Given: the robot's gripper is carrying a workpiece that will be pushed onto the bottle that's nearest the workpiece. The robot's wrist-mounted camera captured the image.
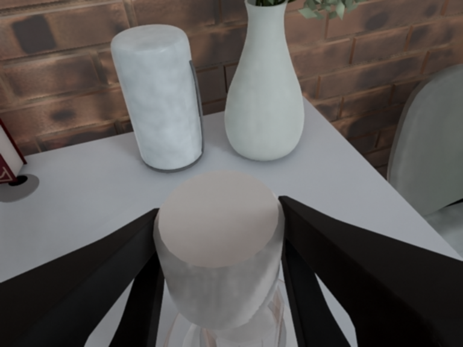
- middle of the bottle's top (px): [240, 302]
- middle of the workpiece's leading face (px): [223, 271]
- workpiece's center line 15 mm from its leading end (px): [221, 244]
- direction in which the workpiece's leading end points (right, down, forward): [0.03, 0.73, 0.69]

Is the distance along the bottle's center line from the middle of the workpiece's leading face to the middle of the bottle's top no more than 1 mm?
no
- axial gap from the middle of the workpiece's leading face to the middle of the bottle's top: 22.6 mm
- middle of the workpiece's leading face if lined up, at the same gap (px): [238, 268]
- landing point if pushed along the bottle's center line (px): [227, 304]
